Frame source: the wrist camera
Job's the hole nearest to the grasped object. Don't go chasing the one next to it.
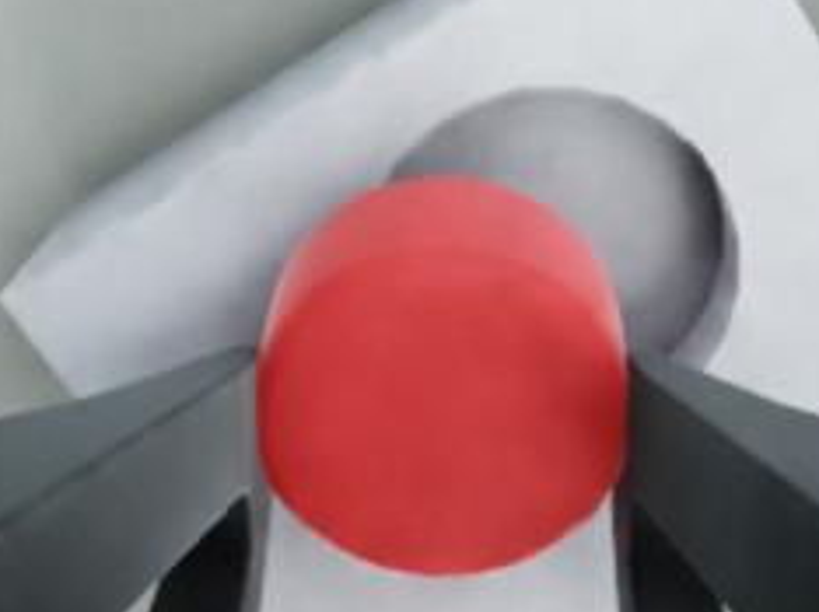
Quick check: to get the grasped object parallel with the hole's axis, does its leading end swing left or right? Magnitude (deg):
1 degree left
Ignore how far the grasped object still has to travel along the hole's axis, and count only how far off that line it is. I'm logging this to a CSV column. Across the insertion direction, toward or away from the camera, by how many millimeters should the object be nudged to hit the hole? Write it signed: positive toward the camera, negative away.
4.0
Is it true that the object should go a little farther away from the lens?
No
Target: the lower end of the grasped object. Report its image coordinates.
[444, 339]
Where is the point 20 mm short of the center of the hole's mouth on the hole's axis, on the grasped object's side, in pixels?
[562, 353]
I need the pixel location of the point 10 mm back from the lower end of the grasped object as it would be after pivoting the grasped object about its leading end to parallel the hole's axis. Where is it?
[443, 382]
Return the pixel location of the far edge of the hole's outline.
[558, 448]
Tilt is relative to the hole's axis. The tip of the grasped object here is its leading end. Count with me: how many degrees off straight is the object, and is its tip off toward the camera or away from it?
6 degrees, toward the camera.
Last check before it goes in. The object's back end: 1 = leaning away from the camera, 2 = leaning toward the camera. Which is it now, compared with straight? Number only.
1
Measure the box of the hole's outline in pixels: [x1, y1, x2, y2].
[359, 86, 739, 447]
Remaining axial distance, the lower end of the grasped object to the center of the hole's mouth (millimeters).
4.5 mm
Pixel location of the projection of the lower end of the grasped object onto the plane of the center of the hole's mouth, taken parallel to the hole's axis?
[445, 322]
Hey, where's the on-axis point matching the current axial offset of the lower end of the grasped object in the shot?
[552, 289]
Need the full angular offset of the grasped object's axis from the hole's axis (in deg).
6
